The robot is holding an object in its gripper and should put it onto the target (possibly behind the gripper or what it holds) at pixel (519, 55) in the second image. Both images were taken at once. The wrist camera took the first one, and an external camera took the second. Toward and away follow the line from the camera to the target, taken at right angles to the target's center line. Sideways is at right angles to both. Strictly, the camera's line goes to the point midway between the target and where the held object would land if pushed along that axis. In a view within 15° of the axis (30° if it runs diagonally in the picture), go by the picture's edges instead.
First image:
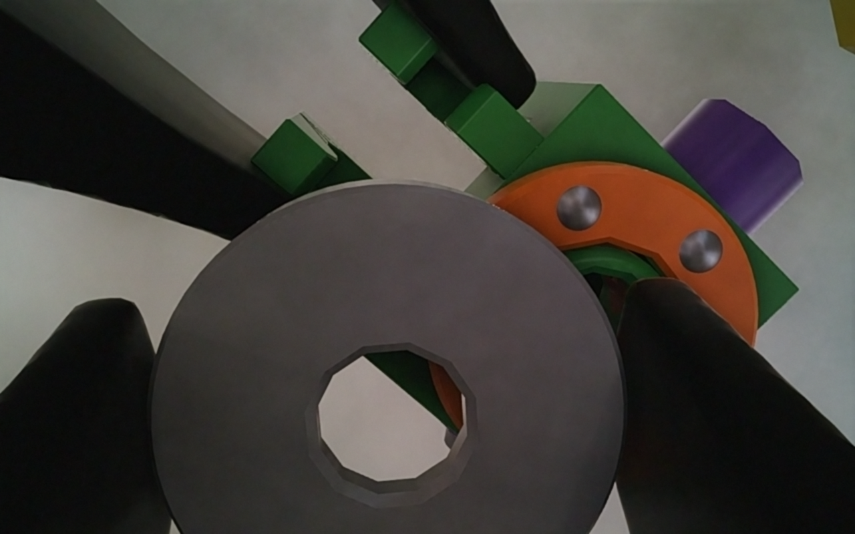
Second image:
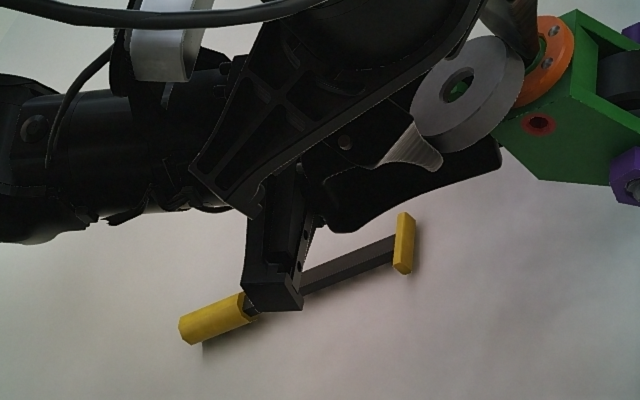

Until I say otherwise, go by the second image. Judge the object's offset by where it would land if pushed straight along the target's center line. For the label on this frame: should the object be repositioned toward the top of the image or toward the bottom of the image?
Top

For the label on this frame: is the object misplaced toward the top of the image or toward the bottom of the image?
Bottom

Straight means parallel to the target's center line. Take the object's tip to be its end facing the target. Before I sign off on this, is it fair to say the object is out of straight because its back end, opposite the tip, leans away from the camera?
Yes
